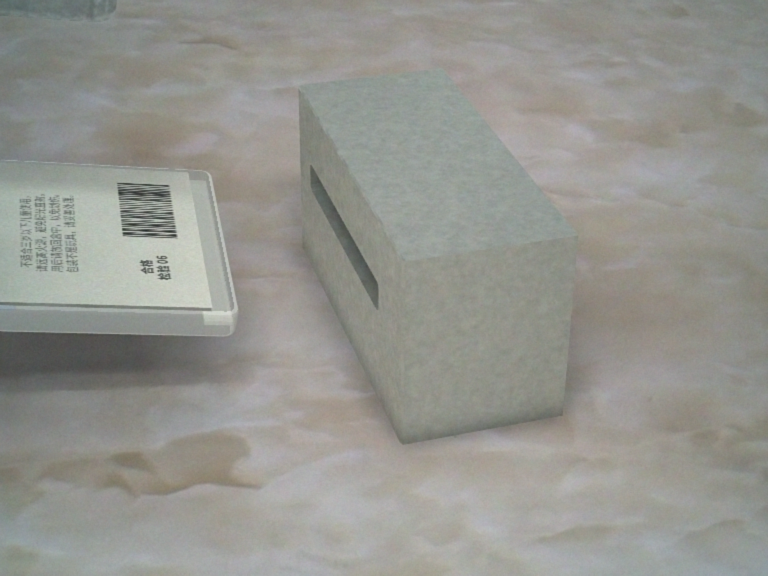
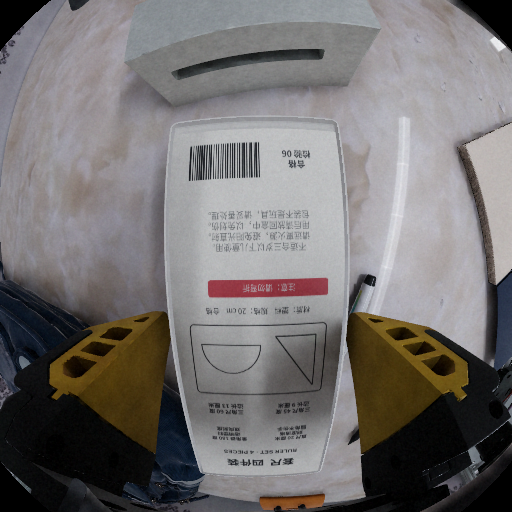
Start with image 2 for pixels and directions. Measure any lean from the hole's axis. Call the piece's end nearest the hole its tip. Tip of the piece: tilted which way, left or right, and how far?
5° to the right
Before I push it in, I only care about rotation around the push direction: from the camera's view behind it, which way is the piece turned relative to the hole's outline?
Clockwise
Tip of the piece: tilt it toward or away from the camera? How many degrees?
Toward, 9°
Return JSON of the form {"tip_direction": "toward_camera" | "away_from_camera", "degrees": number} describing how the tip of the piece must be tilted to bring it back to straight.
{"tip_direction": "toward_camera", "degrees": 9}
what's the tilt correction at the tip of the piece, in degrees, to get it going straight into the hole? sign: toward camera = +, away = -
+9°
